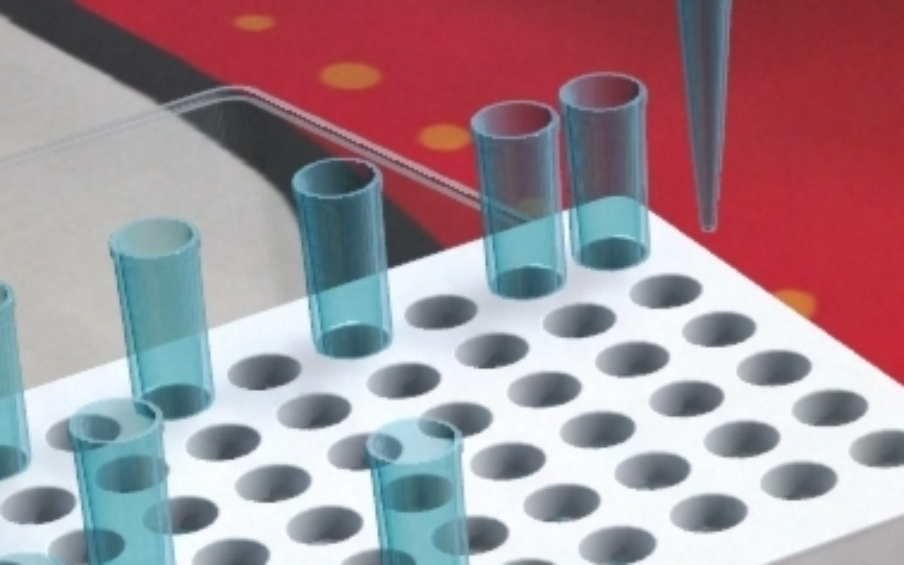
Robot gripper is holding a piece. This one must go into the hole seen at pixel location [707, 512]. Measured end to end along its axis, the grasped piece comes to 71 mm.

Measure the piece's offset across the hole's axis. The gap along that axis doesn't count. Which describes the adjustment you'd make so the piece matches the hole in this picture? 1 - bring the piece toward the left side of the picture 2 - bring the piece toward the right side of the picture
1
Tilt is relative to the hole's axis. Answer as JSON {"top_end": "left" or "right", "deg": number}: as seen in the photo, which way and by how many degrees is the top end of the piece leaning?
{"top_end": "right", "deg": 2}
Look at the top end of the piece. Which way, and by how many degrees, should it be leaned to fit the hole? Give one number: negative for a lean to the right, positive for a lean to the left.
+2°
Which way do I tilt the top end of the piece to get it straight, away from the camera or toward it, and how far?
Toward the camera, 3 degrees
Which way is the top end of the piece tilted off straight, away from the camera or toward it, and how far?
Away from the camera, 3 degrees
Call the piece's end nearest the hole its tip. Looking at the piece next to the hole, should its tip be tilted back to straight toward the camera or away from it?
Its tip should be tilted back away from the camera.
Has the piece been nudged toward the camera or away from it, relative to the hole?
Away from it
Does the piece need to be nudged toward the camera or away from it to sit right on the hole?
Toward it
